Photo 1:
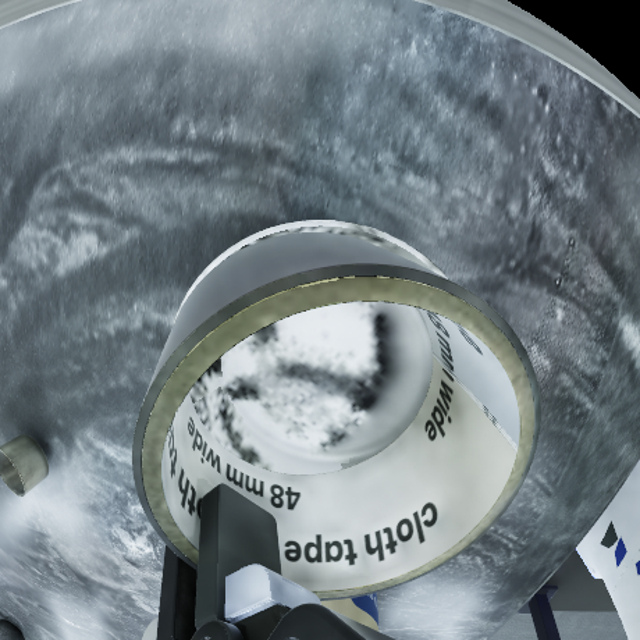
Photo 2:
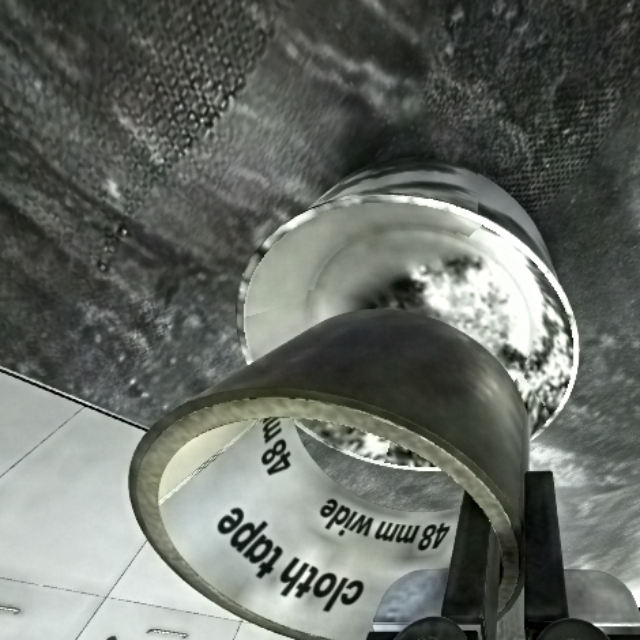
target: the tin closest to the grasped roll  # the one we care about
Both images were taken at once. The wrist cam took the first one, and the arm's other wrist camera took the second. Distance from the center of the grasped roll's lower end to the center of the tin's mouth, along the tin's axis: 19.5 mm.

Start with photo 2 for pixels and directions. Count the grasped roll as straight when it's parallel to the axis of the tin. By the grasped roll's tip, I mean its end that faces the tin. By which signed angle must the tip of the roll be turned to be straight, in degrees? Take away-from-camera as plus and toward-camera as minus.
-10°
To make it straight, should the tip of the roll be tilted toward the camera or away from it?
The tip should be tilted 10° toward the camera.
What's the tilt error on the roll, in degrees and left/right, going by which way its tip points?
10° right
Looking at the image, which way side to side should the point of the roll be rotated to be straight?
Left
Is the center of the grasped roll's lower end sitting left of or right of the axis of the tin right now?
Left
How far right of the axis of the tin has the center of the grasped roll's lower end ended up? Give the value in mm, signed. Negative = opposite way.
-1.6
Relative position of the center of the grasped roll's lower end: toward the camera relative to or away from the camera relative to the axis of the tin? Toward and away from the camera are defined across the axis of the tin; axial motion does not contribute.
Away
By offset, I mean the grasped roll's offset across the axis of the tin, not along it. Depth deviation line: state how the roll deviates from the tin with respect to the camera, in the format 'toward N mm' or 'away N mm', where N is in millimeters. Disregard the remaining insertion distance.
away 11.5 mm
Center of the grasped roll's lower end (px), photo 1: [314, 377]
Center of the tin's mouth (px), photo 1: [324, 388]
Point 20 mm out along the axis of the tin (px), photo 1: [321, 412]
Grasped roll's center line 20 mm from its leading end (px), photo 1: [328, 412]
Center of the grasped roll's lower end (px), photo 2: [404, 433]
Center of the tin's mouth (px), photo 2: [420, 374]
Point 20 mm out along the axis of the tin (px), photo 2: [413, 412]
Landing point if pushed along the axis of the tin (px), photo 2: [411, 396]
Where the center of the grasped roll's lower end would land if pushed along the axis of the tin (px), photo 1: [318, 358]
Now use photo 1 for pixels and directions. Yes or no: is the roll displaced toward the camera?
Yes
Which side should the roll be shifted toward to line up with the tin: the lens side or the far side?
the far side
